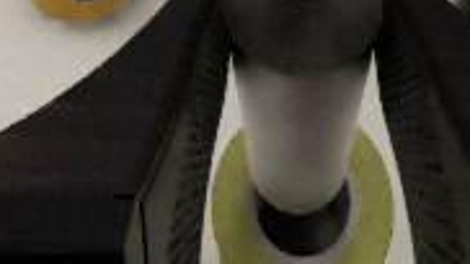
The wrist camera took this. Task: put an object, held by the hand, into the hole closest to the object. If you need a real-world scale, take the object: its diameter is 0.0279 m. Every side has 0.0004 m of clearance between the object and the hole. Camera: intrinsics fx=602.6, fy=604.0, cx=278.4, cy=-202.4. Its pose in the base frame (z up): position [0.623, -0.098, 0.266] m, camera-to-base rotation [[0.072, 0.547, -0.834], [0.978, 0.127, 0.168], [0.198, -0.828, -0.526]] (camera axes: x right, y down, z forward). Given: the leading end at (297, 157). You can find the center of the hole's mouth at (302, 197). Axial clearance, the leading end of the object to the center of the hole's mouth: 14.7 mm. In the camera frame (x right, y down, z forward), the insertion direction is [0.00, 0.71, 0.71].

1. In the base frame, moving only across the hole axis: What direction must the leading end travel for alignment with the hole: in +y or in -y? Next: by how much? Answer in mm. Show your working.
Move right ≈ 1.5 mm, along [0.07, 0.98, 0.20]
Move down in the image ≈ 6.9 mm, along [0.98, -0.03, -0.21]
y: 1.5 × 0.98 + 6.9 × -0.03 = 1.3 mm
=> 1.3 mm +y

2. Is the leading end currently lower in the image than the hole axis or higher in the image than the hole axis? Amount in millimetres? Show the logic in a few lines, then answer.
Leading end at (297, 157), hole at (302, 197)
Gap along the axis ≈ 14.7 mm
Pushed straight in, it lands at (296, 171)
Its miss has a component of 26.3 px up in the image
Scale that way ≈ 3.83 px/mm
Offset = 26.3 / 3.83 = 6.9 mm
=> 6.9 mm higher

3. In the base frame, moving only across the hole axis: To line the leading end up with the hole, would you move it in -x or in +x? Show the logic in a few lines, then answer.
Move right ≈ 1.5 mm, along [0.07, 0.98, 0.20]
Move down in the image ≈ 6.9 mm, along [0.98, -0.03, -0.21]
x: 1.5 × 0.07 + 6.9 × 0.98 = 6.9 mm
=> +x

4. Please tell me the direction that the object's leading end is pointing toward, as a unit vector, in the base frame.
[-0.20, 0.22, -0.95]

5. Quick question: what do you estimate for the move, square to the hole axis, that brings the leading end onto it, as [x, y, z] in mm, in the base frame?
[6.8, 1.2, -1.2]

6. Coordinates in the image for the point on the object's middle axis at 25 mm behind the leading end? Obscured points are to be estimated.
(298, 129)

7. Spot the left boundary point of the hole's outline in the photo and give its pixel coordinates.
(254, 197)

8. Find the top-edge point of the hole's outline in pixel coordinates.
(301, 144)

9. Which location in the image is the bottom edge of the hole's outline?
(303, 257)

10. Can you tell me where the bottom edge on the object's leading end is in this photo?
(298, 215)

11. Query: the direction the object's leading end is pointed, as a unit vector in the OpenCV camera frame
[0.01, 0.71, 0.70]

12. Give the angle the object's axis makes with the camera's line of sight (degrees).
14

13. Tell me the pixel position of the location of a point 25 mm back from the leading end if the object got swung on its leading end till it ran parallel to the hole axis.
(299, 130)
